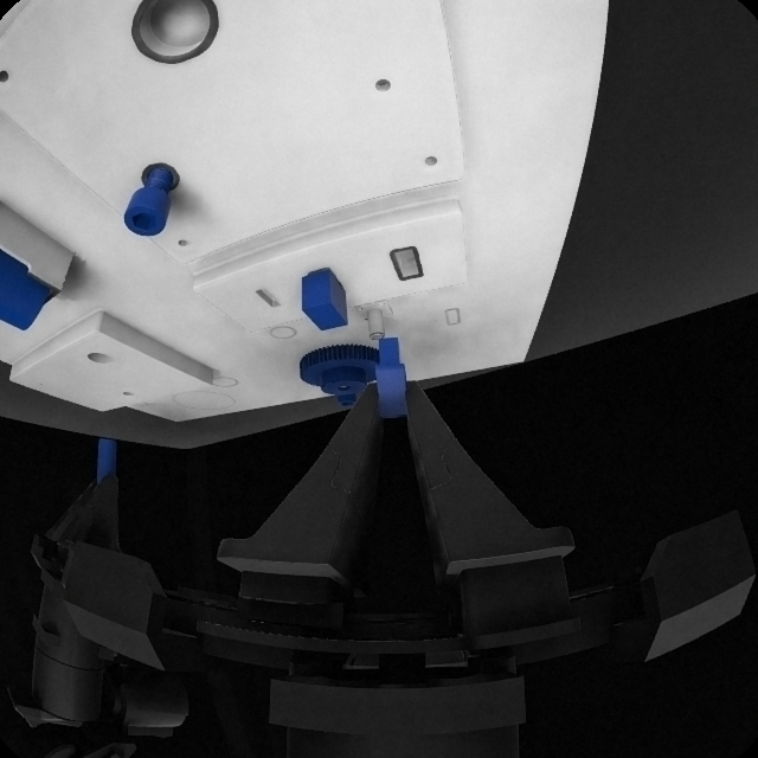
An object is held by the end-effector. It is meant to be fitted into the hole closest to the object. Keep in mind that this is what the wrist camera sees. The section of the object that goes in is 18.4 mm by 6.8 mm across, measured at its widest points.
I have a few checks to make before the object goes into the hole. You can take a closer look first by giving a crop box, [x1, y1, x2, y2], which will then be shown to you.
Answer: [220, 150, 490, 420]
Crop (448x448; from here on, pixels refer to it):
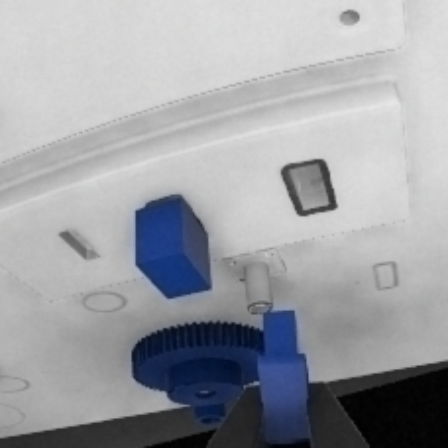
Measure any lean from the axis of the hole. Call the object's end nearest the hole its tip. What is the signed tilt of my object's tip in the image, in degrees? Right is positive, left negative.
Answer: 4°
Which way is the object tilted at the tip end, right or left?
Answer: Right
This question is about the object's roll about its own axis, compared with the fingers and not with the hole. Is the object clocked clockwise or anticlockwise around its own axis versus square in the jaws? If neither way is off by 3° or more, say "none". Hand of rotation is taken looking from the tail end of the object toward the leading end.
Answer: none
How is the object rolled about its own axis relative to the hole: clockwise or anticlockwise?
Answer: clockwise
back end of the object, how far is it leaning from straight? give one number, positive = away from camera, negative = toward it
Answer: +7°
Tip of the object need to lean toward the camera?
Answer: No
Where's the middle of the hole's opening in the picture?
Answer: [310, 189]
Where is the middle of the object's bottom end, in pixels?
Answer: [281, 323]
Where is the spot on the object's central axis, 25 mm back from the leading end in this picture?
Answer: [289, 434]
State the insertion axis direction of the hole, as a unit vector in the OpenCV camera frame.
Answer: [-0.10, -0.94, 0.32]
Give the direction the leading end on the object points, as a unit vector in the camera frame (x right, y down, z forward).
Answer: [-0.06, -0.98, 0.19]
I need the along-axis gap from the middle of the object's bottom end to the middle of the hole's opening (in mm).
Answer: 35.9 mm
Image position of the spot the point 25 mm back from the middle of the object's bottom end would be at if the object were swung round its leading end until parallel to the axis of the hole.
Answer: [295, 431]
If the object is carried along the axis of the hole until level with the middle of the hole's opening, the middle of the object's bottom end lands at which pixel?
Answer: [265, 193]
